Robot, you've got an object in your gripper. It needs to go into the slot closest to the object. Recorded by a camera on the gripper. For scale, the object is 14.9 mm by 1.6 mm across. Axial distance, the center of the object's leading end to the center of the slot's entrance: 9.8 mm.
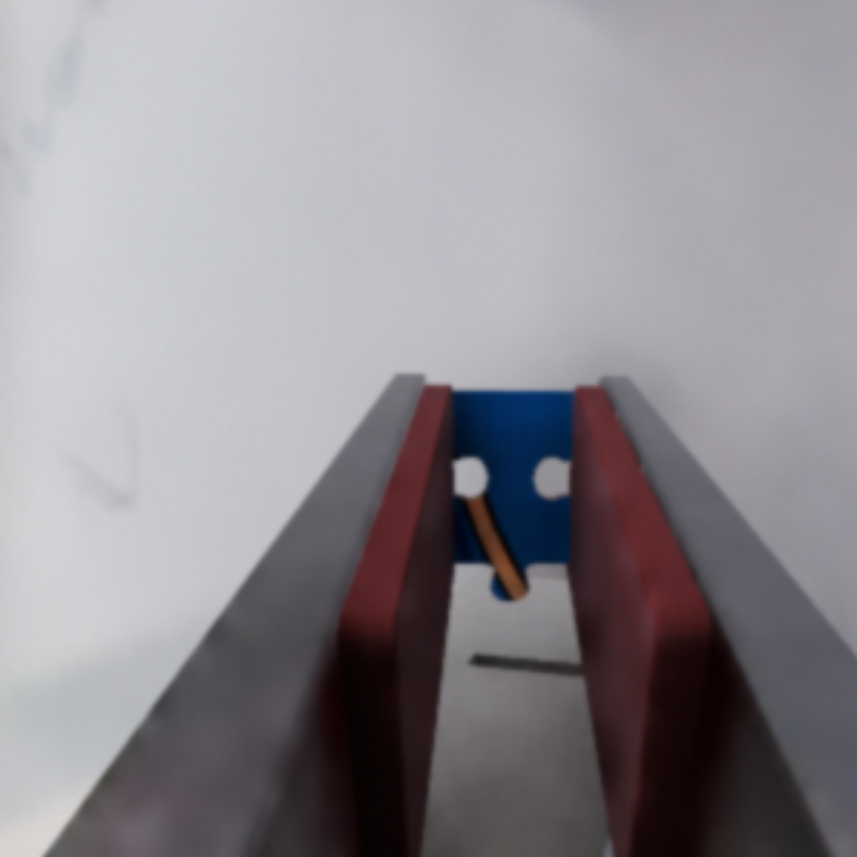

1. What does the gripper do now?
Swing the object's rear end 4 degrees left, pivoting on its leading end. Roll it 21 degrees clockwise, as seen from its rear end. Shift the object 2 mm right and 2 mm to the far side. Then push it straight in.

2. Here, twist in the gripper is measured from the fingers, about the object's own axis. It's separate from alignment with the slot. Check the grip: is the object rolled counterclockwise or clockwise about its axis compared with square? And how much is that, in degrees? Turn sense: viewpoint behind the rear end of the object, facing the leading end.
0 degrees

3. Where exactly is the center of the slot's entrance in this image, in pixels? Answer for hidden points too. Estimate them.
[530, 665]

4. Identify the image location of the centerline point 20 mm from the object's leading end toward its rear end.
[511, 432]

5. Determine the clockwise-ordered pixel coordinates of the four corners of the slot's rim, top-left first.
[474, 653], [597, 665], [592, 678], [465, 664]

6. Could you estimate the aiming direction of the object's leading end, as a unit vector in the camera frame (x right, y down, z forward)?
[-0.01, 0.99, 0.12]

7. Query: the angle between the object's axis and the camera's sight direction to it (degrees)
68 degrees

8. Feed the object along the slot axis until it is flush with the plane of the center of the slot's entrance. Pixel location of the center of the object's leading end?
[515, 676]

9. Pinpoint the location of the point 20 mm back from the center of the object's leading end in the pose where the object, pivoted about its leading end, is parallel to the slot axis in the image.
[497, 432]
